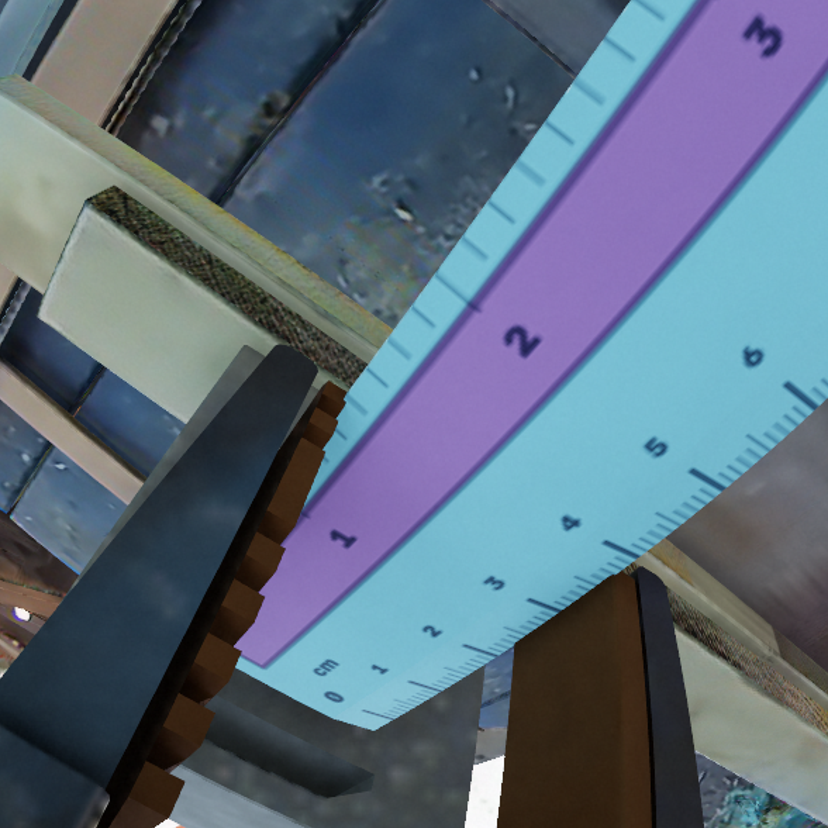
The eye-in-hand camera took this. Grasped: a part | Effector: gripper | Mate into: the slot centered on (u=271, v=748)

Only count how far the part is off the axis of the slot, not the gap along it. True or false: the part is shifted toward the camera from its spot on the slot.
True
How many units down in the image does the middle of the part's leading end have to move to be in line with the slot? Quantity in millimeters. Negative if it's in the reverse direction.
6.6
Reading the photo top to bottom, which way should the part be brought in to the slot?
Toward the bottom
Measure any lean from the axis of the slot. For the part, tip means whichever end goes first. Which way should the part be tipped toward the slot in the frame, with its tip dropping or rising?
dropping
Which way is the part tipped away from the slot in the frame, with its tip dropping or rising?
rising
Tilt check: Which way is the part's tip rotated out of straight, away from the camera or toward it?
The tip is rotated 4° away from the camera.
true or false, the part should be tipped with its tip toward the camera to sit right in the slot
true
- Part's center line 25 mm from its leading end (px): (382, 593)
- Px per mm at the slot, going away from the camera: 5.6
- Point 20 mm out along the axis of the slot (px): (339, 697)
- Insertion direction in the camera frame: [-0.47, 0.69, 0.55]
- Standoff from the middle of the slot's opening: 18.9 mm
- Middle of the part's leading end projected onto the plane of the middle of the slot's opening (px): (218, 733)
